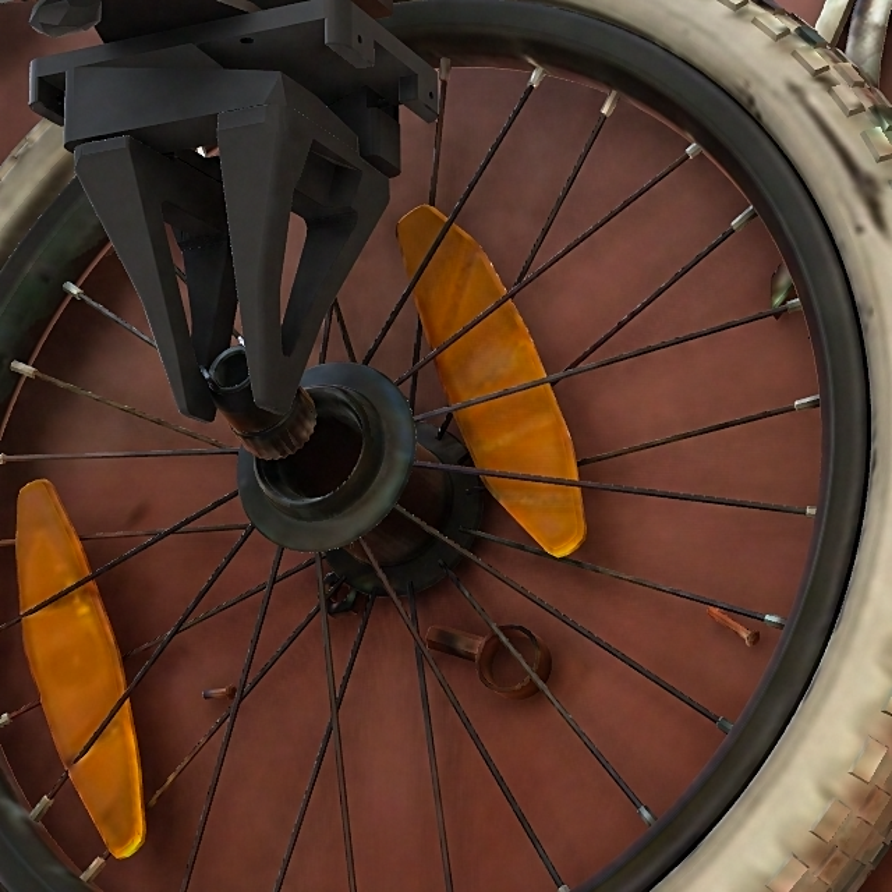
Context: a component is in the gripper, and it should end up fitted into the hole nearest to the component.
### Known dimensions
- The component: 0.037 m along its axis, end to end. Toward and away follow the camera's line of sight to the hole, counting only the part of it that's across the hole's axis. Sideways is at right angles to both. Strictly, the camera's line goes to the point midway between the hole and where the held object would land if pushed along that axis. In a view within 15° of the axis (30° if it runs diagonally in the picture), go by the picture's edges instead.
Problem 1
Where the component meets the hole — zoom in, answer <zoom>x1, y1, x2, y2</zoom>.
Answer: <zoom>160, 270, 420, 530</zoom>
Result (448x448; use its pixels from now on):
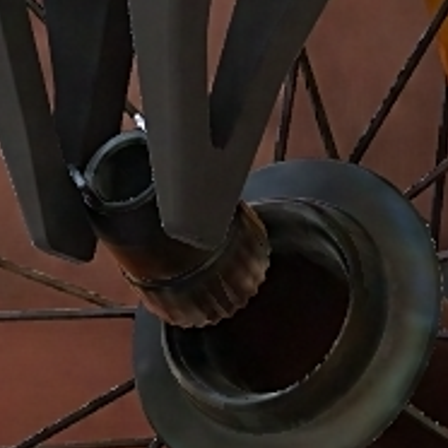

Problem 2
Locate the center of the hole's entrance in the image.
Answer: (258, 301)

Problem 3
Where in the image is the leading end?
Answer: (212, 274)

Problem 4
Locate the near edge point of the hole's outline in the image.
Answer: (328, 351)

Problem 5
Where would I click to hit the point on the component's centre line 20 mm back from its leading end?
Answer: (158, 208)

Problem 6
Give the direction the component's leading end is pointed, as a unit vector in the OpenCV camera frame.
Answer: [0.39, 0.53, 0.76]

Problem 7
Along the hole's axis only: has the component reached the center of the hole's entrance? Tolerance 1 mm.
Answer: No

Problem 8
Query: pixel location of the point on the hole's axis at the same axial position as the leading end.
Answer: (236, 285)

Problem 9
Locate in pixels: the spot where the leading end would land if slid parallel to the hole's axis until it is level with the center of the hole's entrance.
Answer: (235, 290)

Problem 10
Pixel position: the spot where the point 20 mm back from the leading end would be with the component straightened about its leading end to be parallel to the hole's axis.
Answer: (154, 232)

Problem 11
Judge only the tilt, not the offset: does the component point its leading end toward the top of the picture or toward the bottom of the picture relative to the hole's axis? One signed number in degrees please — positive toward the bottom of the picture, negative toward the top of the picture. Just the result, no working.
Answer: 10

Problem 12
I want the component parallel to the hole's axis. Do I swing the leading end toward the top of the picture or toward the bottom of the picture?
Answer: Up

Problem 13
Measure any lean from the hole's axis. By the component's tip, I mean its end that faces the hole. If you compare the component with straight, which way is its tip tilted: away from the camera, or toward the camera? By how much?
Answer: Toward the camera, 7 degrees

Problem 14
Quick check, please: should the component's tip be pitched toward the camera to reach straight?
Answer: No

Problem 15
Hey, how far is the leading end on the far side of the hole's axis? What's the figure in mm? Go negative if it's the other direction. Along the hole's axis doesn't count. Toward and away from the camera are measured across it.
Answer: 5
